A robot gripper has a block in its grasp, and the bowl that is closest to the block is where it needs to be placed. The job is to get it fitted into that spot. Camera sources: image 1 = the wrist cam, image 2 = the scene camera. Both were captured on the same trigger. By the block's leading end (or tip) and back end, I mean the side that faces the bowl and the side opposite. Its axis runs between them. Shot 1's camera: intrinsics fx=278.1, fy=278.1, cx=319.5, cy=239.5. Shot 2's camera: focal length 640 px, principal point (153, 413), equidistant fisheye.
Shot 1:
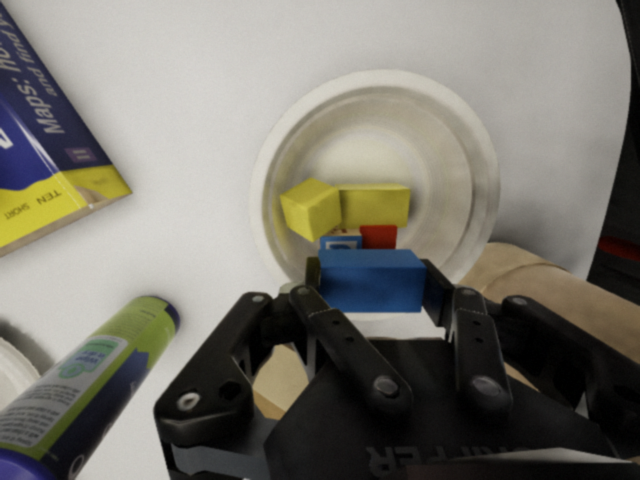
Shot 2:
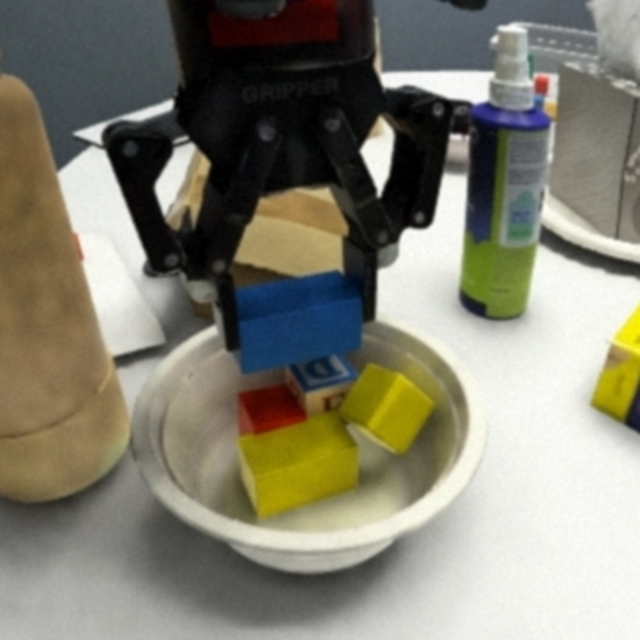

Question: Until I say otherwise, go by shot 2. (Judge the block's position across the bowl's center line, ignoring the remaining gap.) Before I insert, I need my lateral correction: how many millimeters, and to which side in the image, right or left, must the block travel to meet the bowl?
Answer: 5.6 mm, right

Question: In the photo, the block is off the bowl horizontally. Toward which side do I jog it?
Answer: The right side

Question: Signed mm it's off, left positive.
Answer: 5.6 mm

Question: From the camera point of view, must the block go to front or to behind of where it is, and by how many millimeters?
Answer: To front, 36.6 mm

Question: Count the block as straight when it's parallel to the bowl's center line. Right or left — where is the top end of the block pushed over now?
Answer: It is pushed over to the right.
